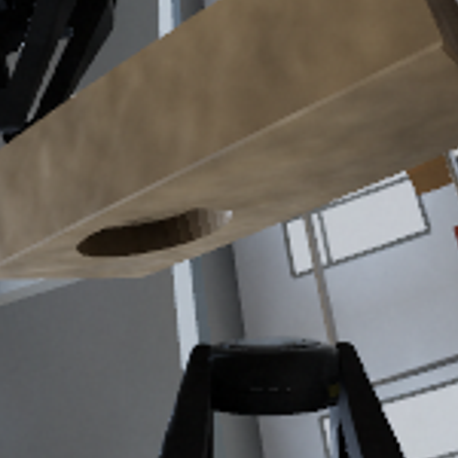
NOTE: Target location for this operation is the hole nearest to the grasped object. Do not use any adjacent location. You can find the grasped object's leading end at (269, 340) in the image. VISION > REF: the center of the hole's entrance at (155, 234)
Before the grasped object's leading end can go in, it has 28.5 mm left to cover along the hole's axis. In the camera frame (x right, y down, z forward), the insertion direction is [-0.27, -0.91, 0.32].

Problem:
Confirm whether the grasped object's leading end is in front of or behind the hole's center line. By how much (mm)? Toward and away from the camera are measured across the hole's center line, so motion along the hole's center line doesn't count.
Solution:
Can't tell exactly from this view: somewhere between 11 mm in front and 1 mm behind. I'd look again from closer, or from another side.

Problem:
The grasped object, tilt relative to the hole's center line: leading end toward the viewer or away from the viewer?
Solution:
Toward

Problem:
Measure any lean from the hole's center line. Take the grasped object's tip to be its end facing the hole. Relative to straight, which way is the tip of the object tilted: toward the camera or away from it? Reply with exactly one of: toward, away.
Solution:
toward

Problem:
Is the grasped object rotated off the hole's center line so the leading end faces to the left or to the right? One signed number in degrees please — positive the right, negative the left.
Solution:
14

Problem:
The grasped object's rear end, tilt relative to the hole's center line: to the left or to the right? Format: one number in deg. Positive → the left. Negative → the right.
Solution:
14
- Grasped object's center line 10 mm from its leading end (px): (270, 388)
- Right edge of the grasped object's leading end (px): (332, 338)
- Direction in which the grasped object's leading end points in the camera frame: [-0.02, -0.97, 0.22]
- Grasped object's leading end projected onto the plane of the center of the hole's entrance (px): (234, 208)
